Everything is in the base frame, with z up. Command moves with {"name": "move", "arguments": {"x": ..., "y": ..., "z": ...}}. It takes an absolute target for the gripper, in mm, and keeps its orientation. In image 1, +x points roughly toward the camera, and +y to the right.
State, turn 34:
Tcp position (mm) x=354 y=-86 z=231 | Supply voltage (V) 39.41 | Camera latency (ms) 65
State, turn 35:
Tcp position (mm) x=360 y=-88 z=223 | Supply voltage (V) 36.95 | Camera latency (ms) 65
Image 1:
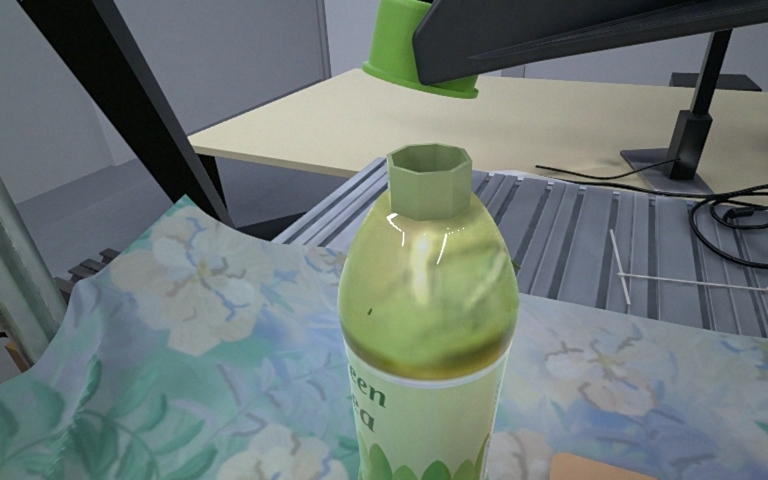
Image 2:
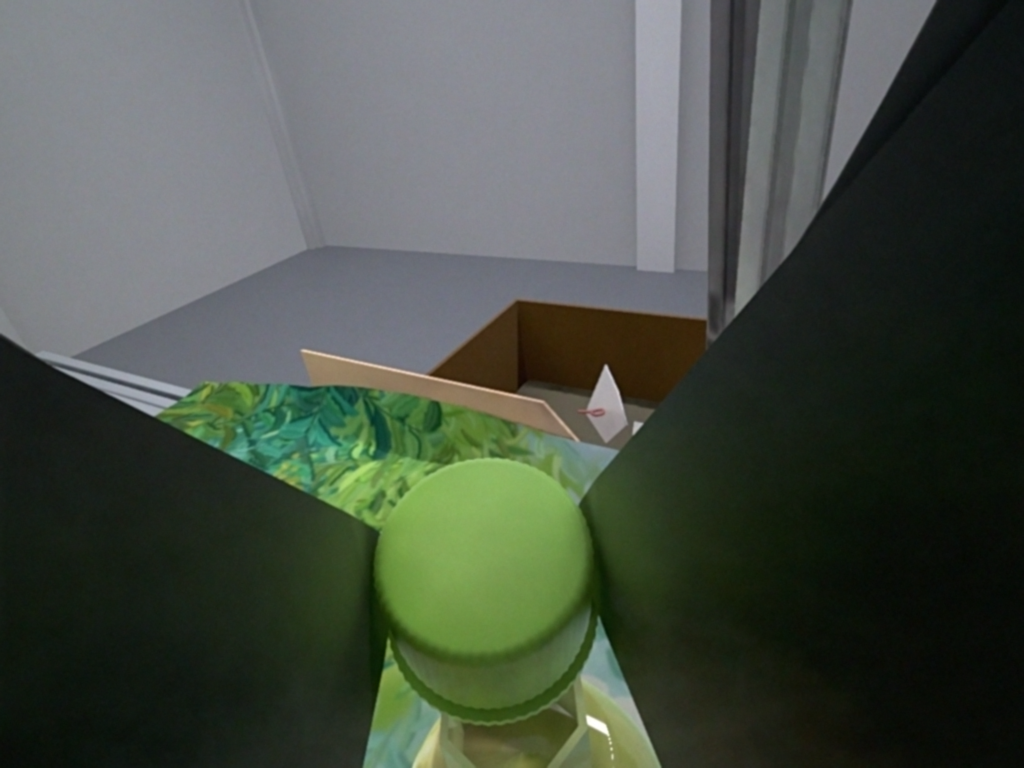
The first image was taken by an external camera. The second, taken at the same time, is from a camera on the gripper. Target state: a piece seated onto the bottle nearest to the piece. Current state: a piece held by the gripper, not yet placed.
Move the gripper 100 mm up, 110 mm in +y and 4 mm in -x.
{"name": "move", "arguments": {"x": 356, "y": 22, "z": 323}}
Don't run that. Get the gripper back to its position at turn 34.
{"name": "move", "arguments": {"x": 354, "y": -86, "z": 231}}
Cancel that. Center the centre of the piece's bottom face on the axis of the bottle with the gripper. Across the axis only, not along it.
{"name": "move", "arguments": {"x": 360, "y": -85, "z": 223}}
